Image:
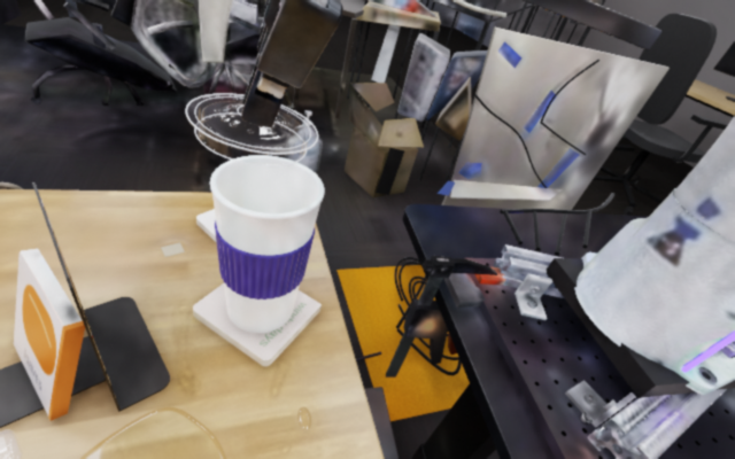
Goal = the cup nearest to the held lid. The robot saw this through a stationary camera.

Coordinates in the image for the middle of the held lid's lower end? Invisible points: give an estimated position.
(253, 138)
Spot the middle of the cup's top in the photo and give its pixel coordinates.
(269, 182)
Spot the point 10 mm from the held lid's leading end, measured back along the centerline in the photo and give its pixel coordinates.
(255, 126)
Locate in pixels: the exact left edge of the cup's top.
(209, 177)
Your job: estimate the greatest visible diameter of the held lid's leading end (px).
114
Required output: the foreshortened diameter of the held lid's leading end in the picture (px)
49
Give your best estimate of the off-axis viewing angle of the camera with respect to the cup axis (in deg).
57
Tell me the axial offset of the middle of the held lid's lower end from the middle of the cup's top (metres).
0.0331
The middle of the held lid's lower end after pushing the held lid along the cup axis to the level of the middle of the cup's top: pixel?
(252, 175)
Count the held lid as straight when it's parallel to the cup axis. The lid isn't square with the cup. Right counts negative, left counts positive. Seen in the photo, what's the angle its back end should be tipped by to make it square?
5°
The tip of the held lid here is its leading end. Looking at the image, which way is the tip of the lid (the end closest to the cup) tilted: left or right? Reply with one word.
left
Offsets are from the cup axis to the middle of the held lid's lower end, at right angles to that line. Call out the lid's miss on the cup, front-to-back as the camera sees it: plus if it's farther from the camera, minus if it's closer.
+8.1 mm
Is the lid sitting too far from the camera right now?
Yes
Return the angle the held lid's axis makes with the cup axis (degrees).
5
